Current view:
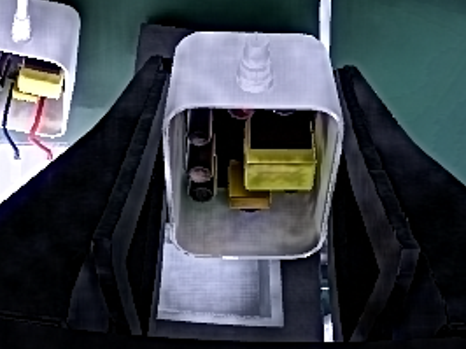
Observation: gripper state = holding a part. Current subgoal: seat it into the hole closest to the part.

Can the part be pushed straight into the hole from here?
No. Tilt the part's rear end 12° right and 11° toward the camera, pivoting on its leading end. Shift the part 0.004 m left and 0.006 m toward the camera. Then guide it straight in.
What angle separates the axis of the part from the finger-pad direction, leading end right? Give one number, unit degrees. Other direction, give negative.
0
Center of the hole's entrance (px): (206, 270)
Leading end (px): (246, 219)
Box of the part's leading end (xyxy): [185, 180, 309, 259]
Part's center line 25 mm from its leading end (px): (249, 148)
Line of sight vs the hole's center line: 21°
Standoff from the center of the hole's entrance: 0.026 m
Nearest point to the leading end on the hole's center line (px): (220, 234)
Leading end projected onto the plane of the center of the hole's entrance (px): (229, 256)
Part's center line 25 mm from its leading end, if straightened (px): (267, 171)
